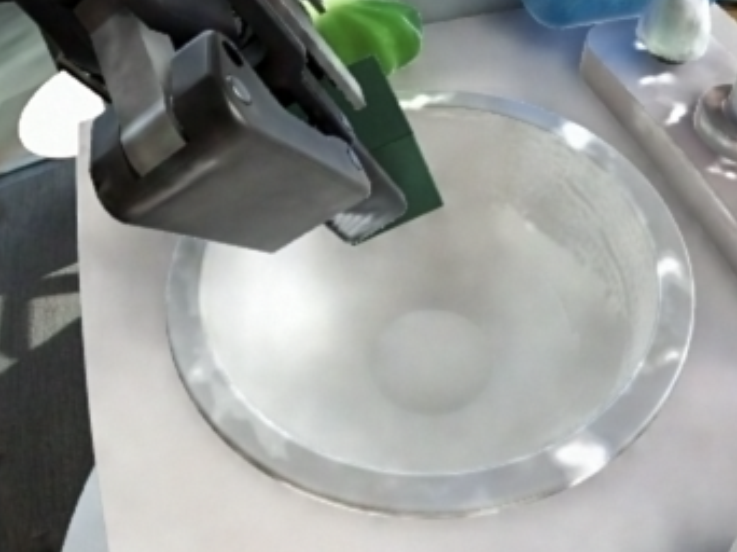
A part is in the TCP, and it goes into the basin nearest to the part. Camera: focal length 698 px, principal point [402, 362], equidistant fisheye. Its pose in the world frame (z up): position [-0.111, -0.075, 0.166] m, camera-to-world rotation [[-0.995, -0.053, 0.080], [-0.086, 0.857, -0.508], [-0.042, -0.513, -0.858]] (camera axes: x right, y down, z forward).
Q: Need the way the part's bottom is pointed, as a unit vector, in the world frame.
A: [-0.22, -0.18, -0.96]

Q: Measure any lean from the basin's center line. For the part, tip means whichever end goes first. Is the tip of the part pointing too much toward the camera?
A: No

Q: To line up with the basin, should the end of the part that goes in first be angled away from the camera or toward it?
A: toward

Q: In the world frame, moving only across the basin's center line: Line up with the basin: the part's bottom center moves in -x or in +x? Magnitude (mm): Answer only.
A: 16.5 mm -x

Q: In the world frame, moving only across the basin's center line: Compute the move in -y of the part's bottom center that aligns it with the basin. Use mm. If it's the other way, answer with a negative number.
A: -21.0

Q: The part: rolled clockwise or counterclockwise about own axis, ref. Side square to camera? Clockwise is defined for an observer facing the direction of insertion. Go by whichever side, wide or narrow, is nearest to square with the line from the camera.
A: Clockwise

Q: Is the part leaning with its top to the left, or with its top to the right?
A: Top to the left

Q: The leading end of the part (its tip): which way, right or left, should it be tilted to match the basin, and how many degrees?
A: Left, 14.1°

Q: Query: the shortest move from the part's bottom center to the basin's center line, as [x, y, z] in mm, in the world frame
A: [-16.5, 21.0, 0.0]

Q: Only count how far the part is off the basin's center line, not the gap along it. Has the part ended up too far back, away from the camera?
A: Yes

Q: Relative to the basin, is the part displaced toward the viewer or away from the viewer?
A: Away from the viewer

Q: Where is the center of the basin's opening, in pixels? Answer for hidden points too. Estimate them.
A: [429, 251]

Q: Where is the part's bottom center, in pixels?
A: [381, 184]

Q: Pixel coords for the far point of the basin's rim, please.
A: [416, 106]

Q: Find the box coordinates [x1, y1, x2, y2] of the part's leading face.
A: [323, 126, 445, 248]

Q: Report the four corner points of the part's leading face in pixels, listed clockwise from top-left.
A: [323, 165], [407, 126], [445, 206], [352, 248]

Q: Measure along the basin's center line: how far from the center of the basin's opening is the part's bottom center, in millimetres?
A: 7.2 mm

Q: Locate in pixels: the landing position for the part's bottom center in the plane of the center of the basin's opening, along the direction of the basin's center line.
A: [382, 200]

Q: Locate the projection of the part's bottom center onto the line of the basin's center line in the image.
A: [428, 235]
